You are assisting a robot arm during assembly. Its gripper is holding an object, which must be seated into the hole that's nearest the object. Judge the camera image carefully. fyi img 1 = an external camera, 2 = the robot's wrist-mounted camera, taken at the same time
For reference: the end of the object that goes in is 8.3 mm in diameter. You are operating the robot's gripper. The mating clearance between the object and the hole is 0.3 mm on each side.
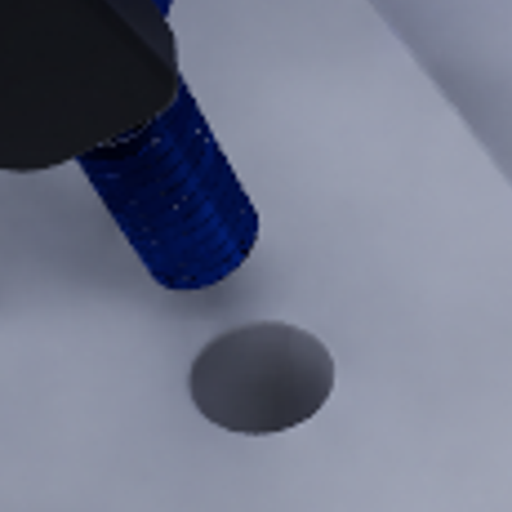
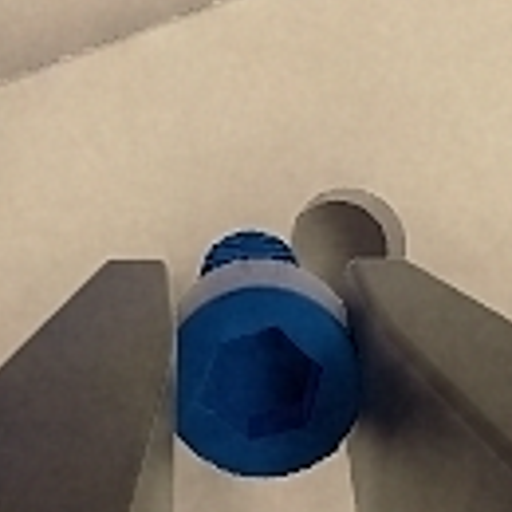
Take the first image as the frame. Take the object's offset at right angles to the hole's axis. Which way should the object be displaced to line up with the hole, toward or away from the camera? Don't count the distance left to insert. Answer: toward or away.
toward
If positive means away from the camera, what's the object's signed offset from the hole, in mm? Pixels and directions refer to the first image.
+8.3 mm
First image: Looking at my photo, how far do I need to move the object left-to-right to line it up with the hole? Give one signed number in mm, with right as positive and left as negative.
+2.4 mm
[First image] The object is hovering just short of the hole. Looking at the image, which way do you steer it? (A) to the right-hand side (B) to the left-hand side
A
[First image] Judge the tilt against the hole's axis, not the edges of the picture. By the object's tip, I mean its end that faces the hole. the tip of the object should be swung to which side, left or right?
left
